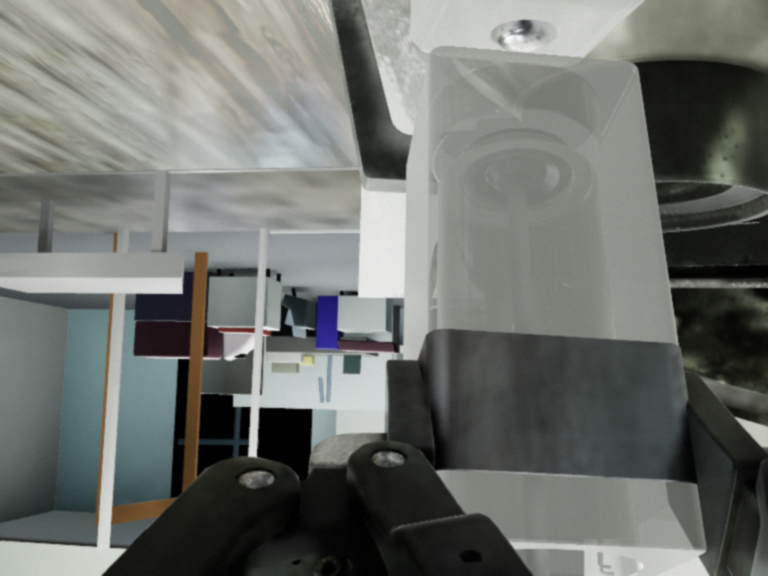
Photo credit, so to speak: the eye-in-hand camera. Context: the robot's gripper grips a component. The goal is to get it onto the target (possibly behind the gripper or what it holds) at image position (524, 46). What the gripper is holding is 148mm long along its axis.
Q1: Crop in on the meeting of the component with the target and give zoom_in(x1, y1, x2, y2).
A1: zoom_in(330, 0, 710, 380)
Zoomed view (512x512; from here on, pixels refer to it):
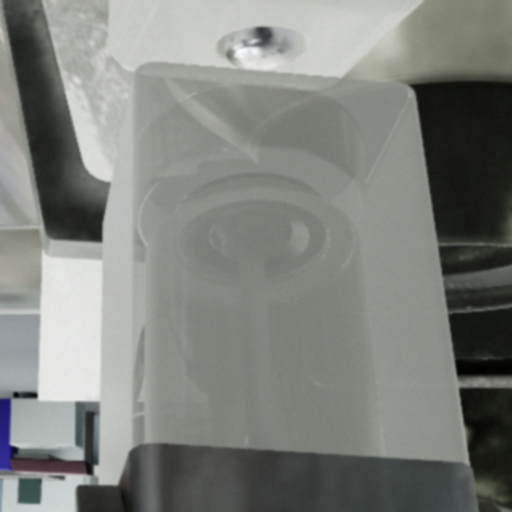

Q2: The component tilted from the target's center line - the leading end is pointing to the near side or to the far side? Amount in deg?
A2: Far side, 21°

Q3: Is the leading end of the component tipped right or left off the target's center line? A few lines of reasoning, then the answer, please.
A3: Leading end at (246, 161)
50 mm back along its center line: (260, 410)
If it were straight, that would be at (244, 439)
The difference has a component of 15.8 px right
At about 6.07 px/mm, that's 15.8 / 6.07 = 2.6 mm
Its rear end leans asin(2.6 / 50) = 3° that way, so its leading end points left
=> Left

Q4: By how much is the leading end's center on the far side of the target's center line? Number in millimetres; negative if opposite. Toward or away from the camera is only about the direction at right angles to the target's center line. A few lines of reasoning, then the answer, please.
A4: Leading end at (246, 161), target at (262, 62)
Gap along the axis ≈ 15.5 mm
Pushed straight on, it lands at (247, 78)
Its miss has a component of 15.0 px to the far side
Scale that way ≈ 2.21 px/mm
Offset = 15.0 / 2.21 = 6.8 mm
=> 6.8

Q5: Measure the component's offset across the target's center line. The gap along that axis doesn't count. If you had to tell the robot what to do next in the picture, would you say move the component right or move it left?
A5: I'd say move it right.

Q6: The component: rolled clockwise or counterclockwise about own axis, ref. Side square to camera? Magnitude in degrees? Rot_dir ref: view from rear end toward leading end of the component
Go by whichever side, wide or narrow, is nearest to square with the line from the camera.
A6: Clockwise, 15°
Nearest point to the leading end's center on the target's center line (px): (261, 148)
